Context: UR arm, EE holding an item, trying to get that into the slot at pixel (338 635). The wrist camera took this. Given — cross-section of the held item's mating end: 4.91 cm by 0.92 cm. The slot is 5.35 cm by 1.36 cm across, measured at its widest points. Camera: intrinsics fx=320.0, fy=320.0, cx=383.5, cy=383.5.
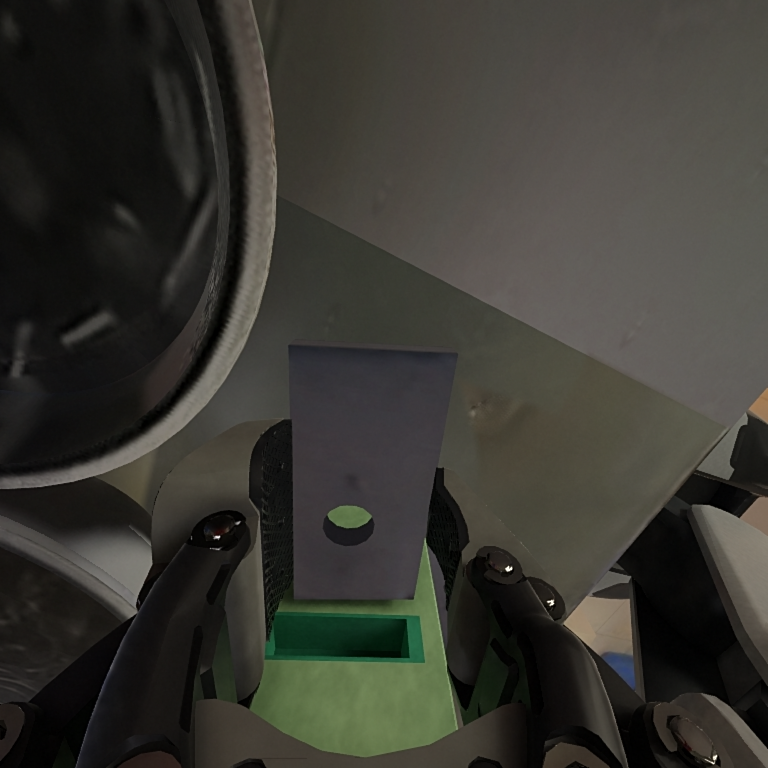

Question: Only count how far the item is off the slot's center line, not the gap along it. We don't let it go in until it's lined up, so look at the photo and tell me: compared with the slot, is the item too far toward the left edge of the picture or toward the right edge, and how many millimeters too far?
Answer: Toward the right edge, 5.5 mm

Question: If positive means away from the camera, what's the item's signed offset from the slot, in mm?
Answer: +14.4 mm

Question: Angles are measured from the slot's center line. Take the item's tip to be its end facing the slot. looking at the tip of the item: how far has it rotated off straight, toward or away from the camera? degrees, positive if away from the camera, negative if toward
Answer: -3°

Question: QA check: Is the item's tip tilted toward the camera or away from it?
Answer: The tip is tilted 3° toward the camera.
